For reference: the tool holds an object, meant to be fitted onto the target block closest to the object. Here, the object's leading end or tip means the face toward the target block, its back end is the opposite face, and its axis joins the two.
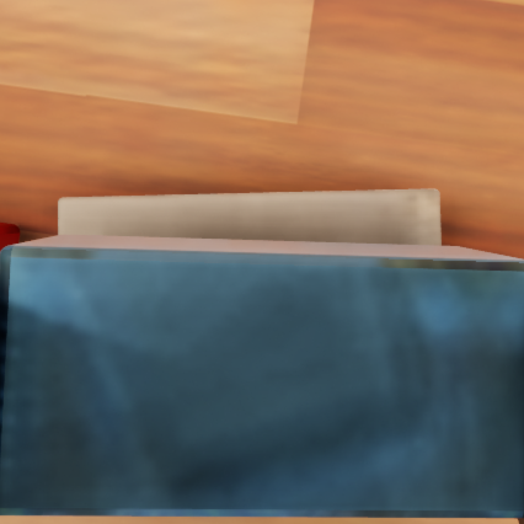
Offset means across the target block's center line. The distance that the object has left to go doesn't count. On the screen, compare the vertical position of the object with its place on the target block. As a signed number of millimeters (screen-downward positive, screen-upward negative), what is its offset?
+7 mm

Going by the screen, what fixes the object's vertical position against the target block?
Bring it higher

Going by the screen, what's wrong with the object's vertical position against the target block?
It's low

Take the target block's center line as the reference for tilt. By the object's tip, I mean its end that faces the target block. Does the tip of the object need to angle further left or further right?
Further right

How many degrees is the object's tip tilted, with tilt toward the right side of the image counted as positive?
-3.6°

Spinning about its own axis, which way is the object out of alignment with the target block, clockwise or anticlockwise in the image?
It's out clockwise.

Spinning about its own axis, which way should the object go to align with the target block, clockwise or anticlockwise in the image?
It should go anticlockwise.

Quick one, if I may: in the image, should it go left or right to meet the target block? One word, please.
left

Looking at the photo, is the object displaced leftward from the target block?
No

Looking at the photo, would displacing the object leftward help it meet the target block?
Yes
